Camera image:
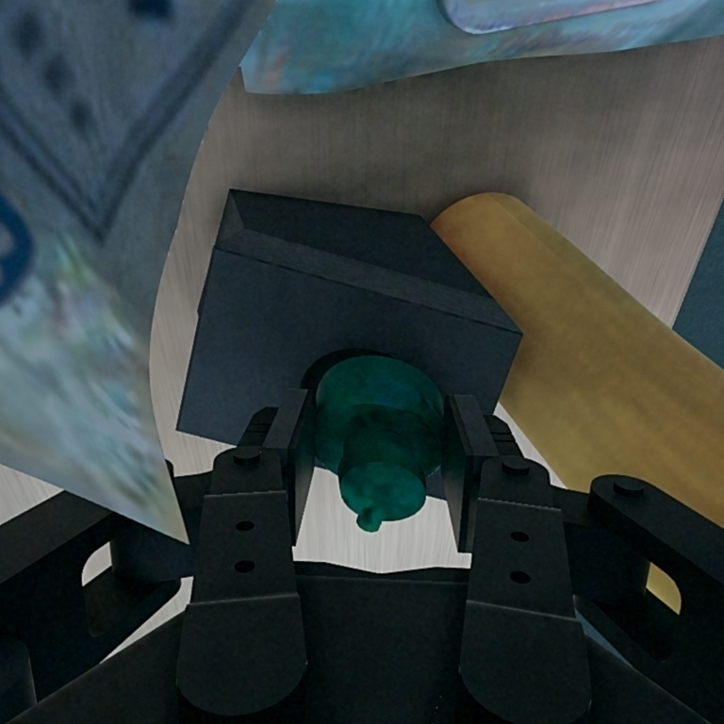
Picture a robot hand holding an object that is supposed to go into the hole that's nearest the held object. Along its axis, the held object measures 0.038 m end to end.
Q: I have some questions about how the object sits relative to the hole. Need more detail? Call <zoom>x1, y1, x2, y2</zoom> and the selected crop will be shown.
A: <zoom>230, 270, 540, 580</zoom>
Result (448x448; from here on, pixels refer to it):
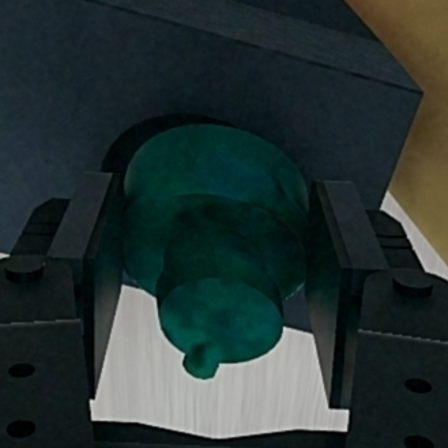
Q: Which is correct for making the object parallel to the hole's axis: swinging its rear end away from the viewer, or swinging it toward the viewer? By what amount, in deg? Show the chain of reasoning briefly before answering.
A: If it were straight, the object would be seen about 22° from end-on
It's seen about 35° from end-on
Its rear end leans 35 - 22 = 13° away from the viewer, so its leading end points toward the viewer
Final answer: 13 degrees toward
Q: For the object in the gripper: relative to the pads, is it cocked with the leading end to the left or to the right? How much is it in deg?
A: 2 degrees left
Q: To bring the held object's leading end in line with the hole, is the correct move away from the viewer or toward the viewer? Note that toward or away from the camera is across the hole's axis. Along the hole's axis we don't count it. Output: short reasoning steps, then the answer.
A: Leading end at (216, 191), hole at (194, 192)
Gap along the axis ≈ 5.8 mm
Pushed straight in, it lands at (216, 180)
Its miss has a component of 12.4 px toward the viewer
Scale that way ≈ 4.71 px/mm
Offset = 12.4 / 4.71 = 2.6 mm
Final answer: Away
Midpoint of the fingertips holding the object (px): (215, 243)
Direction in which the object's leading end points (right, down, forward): [0.01, -0.52, 0.86]
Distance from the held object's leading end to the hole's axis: 5.0 mm
